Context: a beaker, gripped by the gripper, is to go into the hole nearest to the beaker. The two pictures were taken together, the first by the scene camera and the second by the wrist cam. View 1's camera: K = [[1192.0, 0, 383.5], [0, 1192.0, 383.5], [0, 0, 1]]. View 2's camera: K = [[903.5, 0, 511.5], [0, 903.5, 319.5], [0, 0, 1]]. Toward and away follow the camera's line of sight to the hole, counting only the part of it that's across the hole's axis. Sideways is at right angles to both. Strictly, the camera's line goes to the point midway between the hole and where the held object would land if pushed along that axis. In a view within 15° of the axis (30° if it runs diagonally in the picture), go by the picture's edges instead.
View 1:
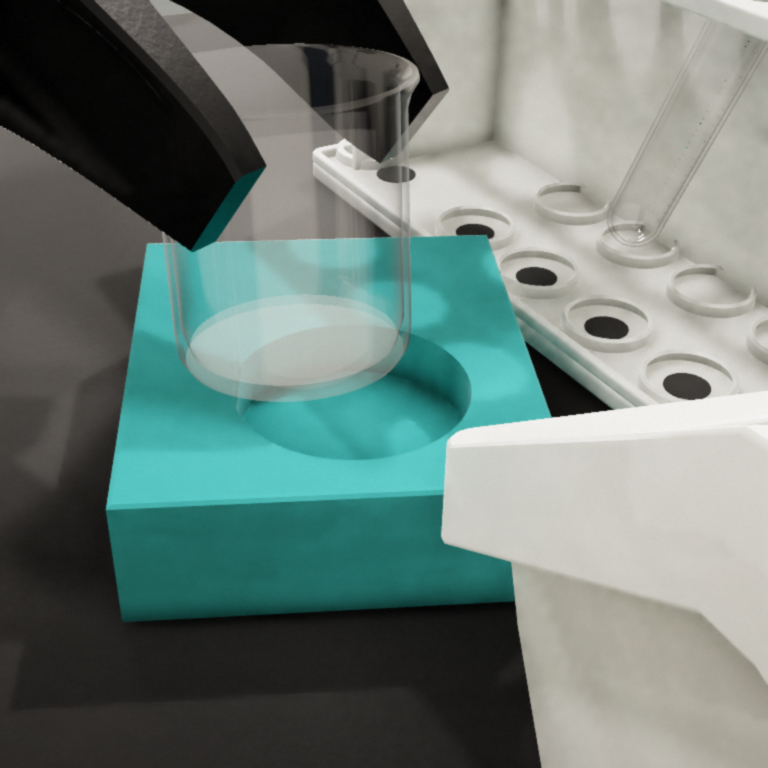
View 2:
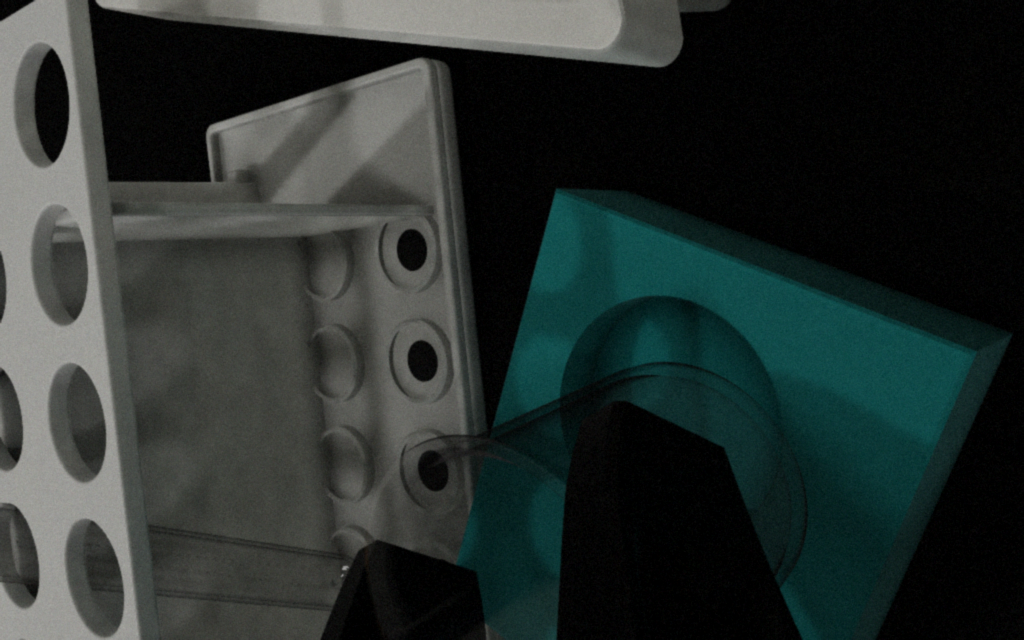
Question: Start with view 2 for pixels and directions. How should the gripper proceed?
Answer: Tilt the beaker's back end 5° toward the top of the picture and 3° to the near side, pivoting on its leading end. Shift the beaker 1.22 cm toward the top of the picture and 0.31 cm to the far side. Then push it straight in.
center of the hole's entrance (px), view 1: (351, 386)
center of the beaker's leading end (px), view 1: (295, 349)
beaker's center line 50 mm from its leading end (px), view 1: (278, 103)
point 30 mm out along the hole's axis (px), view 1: (352, 253)
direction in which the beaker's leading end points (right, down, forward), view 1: [0.02, 0.88, 0.47]
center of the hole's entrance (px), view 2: (661, 421)
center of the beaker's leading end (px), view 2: (687, 483)
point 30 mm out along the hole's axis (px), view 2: (570, 453)
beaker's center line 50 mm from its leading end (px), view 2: (515, 602)
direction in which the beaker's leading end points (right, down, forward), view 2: [0.63, -0.20, 0.75]
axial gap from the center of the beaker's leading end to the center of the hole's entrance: 0.55 cm
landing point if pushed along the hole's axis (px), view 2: (701, 476)
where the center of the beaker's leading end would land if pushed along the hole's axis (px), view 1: (295, 371)
